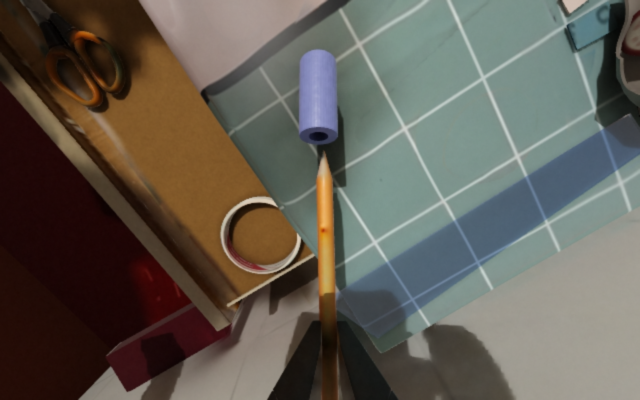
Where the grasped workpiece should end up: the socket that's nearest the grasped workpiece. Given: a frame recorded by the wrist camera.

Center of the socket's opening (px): (318, 136)
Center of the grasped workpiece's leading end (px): (323, 150)
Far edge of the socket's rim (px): (318, 140)
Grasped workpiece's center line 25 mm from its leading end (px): (324, 202)
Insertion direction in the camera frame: [-0.01, -0.99, 0.15]
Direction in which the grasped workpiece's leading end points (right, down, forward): [-0.02, -1.00, 0.08]
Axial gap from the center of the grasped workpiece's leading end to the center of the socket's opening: 0.40 cm
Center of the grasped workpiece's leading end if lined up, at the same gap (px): (318, 145)
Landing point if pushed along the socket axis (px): (323, 142)

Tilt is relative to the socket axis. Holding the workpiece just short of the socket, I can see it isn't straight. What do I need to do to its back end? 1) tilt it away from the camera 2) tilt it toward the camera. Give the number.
2

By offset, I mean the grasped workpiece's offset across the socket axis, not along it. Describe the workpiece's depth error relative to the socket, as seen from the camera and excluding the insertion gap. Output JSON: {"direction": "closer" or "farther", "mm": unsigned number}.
{"direction": "farther", "mm": 6.0}

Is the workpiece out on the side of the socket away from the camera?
Yes

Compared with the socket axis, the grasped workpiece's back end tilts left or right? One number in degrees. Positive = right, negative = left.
1
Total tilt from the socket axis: 4°
